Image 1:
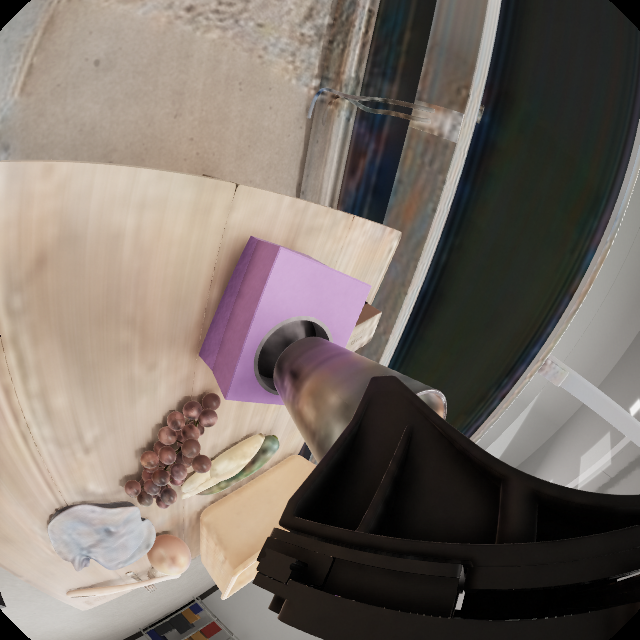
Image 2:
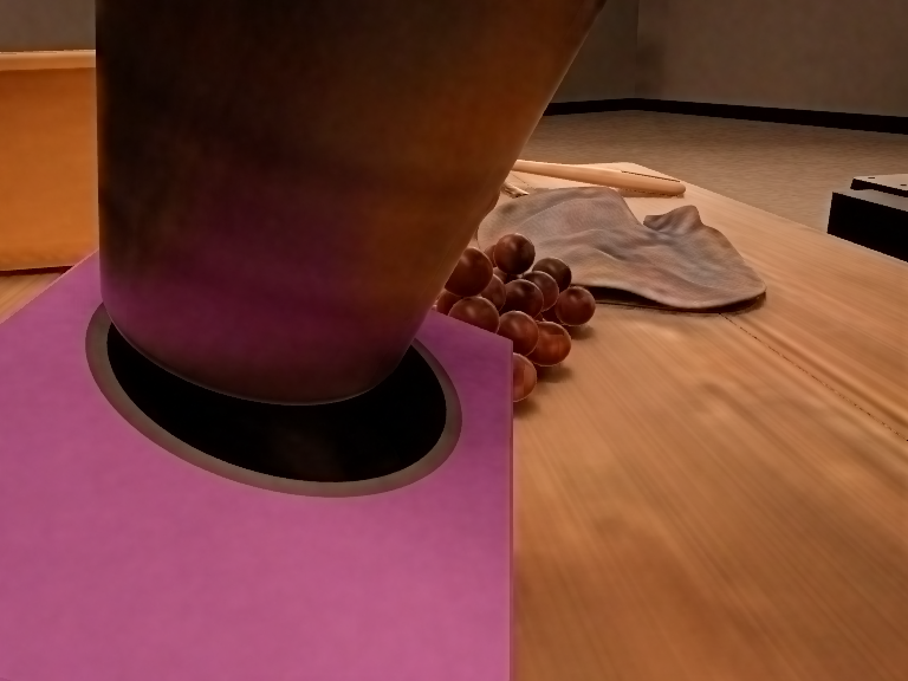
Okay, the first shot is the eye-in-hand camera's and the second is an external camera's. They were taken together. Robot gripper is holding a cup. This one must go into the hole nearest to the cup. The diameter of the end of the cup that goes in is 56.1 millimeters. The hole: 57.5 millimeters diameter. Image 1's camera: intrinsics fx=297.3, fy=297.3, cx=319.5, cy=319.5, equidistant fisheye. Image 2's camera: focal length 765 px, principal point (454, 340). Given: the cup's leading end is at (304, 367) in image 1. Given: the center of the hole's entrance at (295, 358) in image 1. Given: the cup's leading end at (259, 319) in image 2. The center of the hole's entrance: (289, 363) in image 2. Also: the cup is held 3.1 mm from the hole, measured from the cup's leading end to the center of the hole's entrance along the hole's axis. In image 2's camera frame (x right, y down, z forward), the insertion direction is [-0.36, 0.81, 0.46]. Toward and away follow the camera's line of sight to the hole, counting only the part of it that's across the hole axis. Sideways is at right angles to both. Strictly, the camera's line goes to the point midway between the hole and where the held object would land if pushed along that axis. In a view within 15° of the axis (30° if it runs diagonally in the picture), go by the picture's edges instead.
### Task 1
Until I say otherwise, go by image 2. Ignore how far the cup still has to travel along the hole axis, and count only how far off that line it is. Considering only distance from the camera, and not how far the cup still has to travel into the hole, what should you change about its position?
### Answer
Move it closer to the camera

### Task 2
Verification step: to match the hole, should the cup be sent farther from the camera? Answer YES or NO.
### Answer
NO

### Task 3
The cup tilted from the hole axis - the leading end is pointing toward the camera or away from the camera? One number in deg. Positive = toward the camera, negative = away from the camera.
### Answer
-0.5

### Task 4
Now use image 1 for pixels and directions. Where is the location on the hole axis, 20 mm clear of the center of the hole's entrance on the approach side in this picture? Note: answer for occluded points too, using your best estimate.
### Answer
(309, 371)

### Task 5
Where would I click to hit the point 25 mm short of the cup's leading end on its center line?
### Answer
(322, 385)

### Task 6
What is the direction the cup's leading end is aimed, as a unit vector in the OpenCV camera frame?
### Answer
[-0.53, -0.34, 0.78]

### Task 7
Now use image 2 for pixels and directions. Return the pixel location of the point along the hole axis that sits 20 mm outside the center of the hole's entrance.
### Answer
(322, 262)

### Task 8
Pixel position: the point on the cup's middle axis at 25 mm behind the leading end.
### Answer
(294, 189)

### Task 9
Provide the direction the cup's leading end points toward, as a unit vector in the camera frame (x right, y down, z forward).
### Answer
[-0.34, 0.81, 0.47]

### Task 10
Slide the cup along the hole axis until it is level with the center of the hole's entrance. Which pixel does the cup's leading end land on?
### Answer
(254, 333)

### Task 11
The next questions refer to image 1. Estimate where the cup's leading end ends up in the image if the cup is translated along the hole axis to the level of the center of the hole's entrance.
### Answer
(302, 365)

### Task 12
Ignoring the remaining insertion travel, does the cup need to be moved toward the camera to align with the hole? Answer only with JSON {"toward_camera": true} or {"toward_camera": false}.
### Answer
{"toward_camera": true}

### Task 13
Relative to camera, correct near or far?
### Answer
Near
